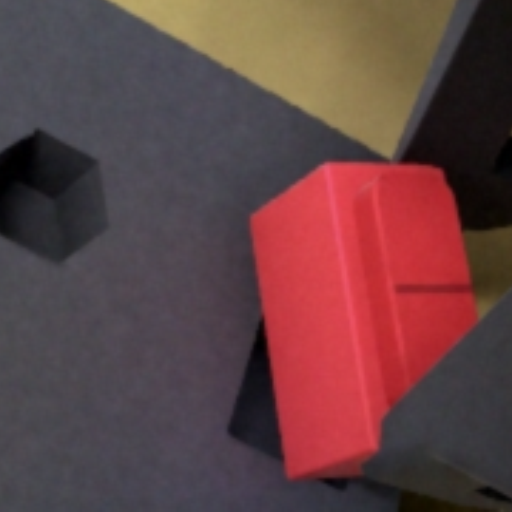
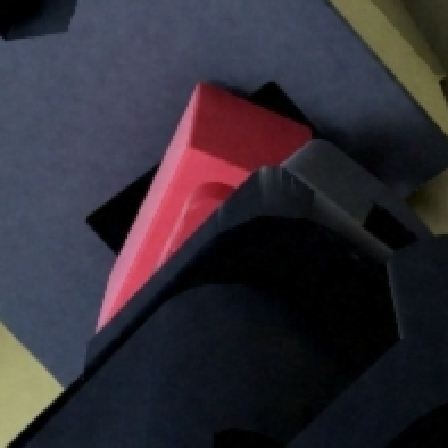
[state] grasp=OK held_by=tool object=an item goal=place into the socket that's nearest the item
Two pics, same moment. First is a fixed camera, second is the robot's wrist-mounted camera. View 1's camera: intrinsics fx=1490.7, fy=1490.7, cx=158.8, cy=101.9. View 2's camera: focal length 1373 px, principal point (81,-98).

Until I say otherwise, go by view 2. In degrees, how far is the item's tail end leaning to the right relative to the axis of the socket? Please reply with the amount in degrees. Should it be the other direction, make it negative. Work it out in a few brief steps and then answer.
Leading end at (207,205)
10 mm back along its center line: (202,243)
If it were straight, that would be at (206,245)
The difference has a component of 3.7 px to the left
At about 8.14 px/mm, that's 3.7 / 8.14 = 0.5 mm
Its tail end leans asin(0.5 / 10) = 3° that way, so its leading end points to the right
=> -3
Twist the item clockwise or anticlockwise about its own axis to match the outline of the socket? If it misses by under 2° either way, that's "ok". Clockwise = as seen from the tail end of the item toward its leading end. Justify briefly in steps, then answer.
Across its leading end, its midline runs from (152,181) to (263,229)
Matched to the socket, that would run from (169,161) to (246,248)
So it's rolled about 27° anticlockwise
=> Clockwise
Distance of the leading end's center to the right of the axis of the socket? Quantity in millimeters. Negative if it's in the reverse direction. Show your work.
Leading end at (207,205), socket at (216,195)
Gap along the axis ≈ 2.0 mm
Pushed straight in, it lands at (208,198)
Its miss has a component of 7.9 px to the left
Scale that way ≈ 7.64 px/mm
Offset = 7.9 / 7.64 = 1.0 mm
=> -1.0
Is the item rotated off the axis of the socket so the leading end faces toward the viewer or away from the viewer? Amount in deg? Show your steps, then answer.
If it were straight, the item would be seen about 29° from end-on
It's seen about 28° from end-on
Its tail end leans 29 - 28 = 1° toward the viewer, so its leading end points away from the viewer
=> Away, 1°
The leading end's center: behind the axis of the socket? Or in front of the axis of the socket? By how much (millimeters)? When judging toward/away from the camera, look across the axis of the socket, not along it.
Behind, 0.5 mm
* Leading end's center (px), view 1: (325,341)
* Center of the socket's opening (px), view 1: (321,339)
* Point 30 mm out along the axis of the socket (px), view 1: (469,269)
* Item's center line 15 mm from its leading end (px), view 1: (390,310)
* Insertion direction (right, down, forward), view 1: [-0.43, 0.37, 0.82]
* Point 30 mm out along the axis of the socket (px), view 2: (212,325)
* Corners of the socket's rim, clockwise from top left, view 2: (83,219), (272,78), (353,170), (163,305)
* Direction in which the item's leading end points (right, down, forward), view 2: [0.15, -0.26, 0.95]
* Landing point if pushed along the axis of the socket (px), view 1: (316,345)
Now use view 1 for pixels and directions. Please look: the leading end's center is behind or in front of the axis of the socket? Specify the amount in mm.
In front, 1.0 mm
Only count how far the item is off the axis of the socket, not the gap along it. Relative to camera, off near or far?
Near
